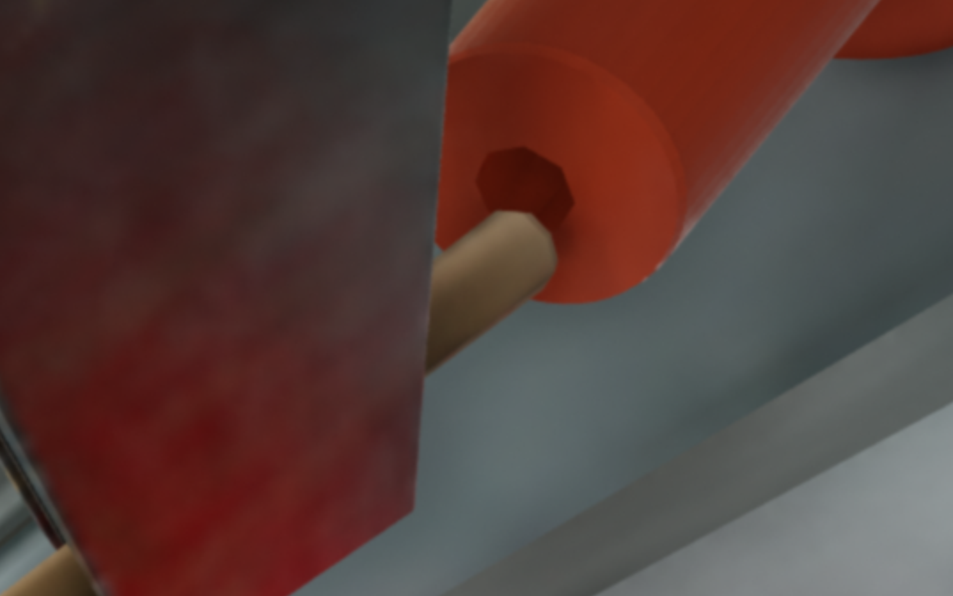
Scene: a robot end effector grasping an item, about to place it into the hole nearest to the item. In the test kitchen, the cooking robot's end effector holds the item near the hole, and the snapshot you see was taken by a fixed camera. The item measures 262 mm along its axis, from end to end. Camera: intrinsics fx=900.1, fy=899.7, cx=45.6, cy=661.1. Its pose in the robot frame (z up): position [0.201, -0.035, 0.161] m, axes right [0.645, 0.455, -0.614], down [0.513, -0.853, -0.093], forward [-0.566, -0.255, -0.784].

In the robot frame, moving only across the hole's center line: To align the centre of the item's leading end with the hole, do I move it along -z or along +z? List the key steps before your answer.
Move right ≈ -2.9 mm, along [0.87, -0.17, -0.45]
Move farther from the camera ≈ -0.1 mm, along [-0.49, -0.31, -0.82]
z: -2.9 × -0.45 + -0.1 × -0.82 = 1.4 mm
=> +z

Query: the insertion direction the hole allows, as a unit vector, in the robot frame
[0.00, 0.94, -0.35]

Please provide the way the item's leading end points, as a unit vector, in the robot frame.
[0.27, 0.90, -0.35]

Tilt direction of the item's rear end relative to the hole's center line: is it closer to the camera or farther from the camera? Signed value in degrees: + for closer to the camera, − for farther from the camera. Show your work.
If it were straight, the item would be seen about 53° from end-on
It's seen about 61° from end-on
Its rear end leans 61 - 53 = 8° farther from the camera, so its leading end points closer to the camera
=> -8

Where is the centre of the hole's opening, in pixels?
(523, 191)

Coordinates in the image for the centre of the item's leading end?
(533, 240)

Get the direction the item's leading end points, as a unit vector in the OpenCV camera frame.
[0.79, -0.60, -0.11]

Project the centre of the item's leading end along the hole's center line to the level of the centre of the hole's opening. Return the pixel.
(554, 215)
